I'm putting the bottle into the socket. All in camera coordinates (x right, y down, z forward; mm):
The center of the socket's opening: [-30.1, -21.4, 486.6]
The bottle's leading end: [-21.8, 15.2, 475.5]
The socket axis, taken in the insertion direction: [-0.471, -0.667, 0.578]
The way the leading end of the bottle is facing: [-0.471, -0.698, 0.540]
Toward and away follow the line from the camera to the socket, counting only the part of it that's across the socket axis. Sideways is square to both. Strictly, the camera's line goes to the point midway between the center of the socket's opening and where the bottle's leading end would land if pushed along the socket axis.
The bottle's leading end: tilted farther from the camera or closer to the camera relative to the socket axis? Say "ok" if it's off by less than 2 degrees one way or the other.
closer
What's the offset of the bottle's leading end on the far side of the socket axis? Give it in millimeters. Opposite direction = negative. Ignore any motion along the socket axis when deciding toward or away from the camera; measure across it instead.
11.7
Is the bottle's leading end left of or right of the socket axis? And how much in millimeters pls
13.8 mm left
